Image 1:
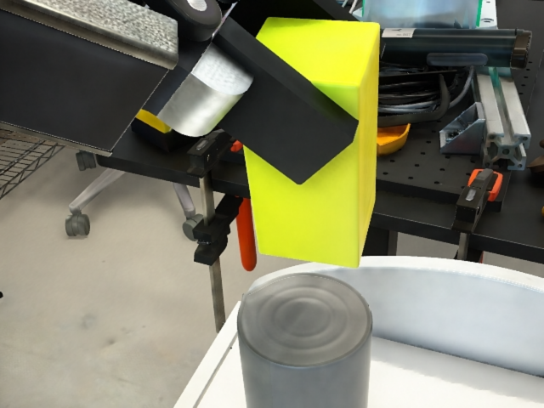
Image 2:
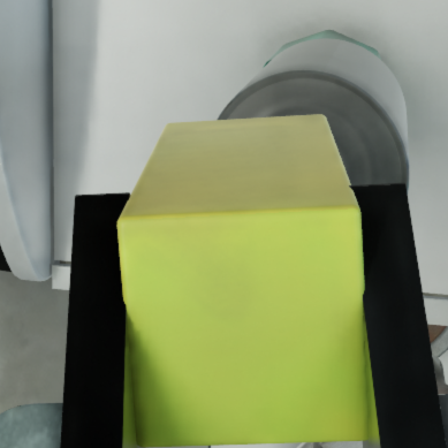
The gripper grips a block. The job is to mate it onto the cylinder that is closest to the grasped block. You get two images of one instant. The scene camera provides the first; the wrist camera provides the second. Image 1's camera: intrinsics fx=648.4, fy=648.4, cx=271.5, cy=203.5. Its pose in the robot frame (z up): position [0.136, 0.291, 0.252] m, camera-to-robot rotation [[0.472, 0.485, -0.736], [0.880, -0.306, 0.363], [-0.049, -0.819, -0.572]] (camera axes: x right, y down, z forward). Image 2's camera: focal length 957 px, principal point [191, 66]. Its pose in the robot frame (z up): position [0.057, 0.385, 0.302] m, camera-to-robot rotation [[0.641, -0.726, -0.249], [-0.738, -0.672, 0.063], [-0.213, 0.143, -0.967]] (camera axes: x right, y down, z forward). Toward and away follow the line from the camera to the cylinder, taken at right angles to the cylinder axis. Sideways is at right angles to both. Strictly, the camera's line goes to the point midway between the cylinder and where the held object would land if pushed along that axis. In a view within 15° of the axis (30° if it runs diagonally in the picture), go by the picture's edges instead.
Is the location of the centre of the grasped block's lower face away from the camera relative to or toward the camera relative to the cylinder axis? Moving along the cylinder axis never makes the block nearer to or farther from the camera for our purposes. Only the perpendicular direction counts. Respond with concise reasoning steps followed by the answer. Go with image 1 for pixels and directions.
Image 1: leading end at [318, 226], cylinder at [302, 315]
Image 2: leading end at [250, 196], cylinder at [302, 174]
Let g be the gap along the axis, d the offset away from image 1's camera, and s the offset to the right in image 1
s ≈ 5.7 mm
In image 1 it looks 26.0 mm out along the axis: 0.71 g + 0.7 d - 0.01 s = 26.0
In image 2 it looks -7.4 mm across the axis (right is positive): -0.78 d - 0.62 s = -7.4
Solving: g = 31.8 mm, d = 5.0 mm
Answer: Away

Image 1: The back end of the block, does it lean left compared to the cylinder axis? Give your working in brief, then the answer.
Leading end at [318, 226]
50 mm back along its center line: [311, 84]
If it were straight, that would be at [317, 71]
The difference has a component of 6.7 px left
At about 3.98 px/mm, that's 6.7 / 3.98 = 1.7 mm
Its back end leans asin(1.7 / 50) = 2° that way, so its leading end points right
Answer: Yes

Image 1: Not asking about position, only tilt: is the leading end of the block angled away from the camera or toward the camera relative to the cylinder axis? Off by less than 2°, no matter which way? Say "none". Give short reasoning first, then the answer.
If it were straight, the block would be seen about 53° from end-on
It's seen about 45° from end-on
Its back end leans 53 - 45 = 8° toward the camera, so its leading end points away from the camera
Answer: Away
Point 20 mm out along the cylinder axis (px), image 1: [300, 267]
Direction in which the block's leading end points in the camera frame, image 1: [0.09, 0.73, 0.68]
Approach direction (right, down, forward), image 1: [0.05, 0.82, 0.57]
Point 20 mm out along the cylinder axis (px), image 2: [292, 201]
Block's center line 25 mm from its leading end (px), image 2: [248, 239]
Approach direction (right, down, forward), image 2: [0.21, -0.14, 0.97]
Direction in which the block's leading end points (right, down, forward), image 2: [0.07, -0.13, 0.99]
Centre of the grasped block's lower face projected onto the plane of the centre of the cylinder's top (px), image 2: [272, 156]
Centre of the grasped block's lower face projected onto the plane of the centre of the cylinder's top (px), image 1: [319, 304]
